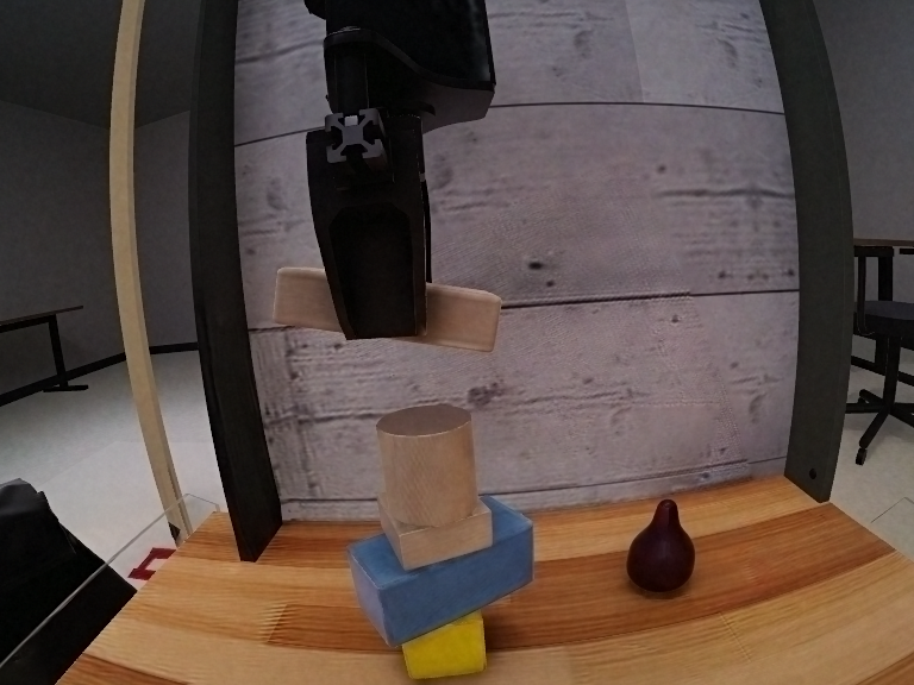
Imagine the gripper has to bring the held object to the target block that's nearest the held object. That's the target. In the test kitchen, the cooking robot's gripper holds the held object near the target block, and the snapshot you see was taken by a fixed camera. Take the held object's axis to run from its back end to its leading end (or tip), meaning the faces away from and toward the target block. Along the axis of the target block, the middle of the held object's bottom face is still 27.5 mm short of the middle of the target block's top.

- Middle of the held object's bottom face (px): [385, 331]
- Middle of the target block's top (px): [423, 418]
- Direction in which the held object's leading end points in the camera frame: [-0.14, 0.98, 0.15]
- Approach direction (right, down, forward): [0.09, 0.98, 0.17]

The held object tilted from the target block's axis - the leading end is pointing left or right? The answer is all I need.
Left

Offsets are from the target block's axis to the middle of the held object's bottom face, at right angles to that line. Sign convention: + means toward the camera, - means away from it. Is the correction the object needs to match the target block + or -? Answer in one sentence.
The correction is +.

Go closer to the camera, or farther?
Closer.
